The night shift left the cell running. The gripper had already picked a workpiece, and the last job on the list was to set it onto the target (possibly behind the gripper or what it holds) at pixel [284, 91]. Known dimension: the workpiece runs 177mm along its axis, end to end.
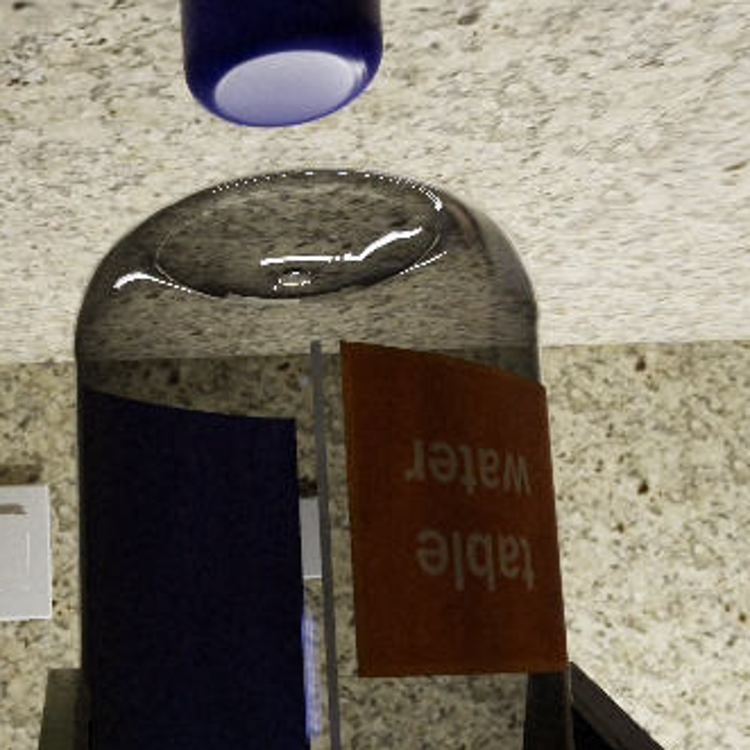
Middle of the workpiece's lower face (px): (293, 241)
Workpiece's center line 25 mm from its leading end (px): (300, 397)
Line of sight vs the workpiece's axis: 68°
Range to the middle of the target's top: 17.8 cm
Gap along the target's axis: 22.8 mm
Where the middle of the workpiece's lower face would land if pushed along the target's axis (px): (284, 104)
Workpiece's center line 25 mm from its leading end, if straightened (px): (304, 397)
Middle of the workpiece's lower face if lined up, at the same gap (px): (293, 230)
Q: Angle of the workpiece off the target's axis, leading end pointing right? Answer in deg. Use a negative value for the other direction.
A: 1
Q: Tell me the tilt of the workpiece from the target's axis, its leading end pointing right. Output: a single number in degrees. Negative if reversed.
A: 1
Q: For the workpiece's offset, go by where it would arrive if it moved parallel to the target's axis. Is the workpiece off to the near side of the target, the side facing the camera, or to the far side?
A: far
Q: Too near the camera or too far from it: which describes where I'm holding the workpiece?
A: Too far from it.
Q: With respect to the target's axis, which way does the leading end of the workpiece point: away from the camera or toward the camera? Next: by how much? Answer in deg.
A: 0°
